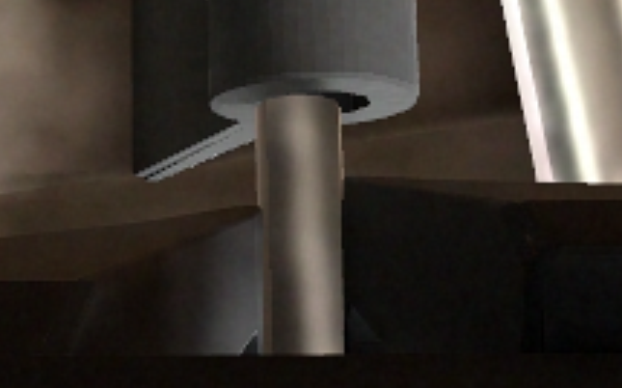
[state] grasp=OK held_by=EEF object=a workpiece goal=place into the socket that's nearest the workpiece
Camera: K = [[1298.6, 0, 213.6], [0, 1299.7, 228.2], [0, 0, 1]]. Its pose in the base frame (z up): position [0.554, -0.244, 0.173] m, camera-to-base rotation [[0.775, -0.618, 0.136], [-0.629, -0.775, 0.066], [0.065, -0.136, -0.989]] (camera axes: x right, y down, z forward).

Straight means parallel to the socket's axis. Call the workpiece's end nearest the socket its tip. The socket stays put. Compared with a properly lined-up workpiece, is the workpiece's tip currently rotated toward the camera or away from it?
The tip is rotated 5° away from the camera.
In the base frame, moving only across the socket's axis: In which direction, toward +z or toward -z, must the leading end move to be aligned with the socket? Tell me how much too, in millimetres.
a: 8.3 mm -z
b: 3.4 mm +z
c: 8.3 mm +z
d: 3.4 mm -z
a
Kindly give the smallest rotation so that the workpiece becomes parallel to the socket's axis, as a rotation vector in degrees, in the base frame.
[4, -3, 0]
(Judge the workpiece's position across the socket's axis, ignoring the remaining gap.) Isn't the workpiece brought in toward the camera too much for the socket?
Yes
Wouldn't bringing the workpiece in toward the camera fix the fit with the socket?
No
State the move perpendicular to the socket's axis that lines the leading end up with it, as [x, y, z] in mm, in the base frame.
[2.1, -1.6, -8.3]
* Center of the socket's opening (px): (312, 103)
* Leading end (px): (297, 107)
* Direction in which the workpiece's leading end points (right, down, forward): [-0.02, -0.98, 0.22]
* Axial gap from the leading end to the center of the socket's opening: 2.3 mm
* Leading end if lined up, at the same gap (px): (313, 126)
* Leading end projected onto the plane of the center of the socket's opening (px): (297, 83)
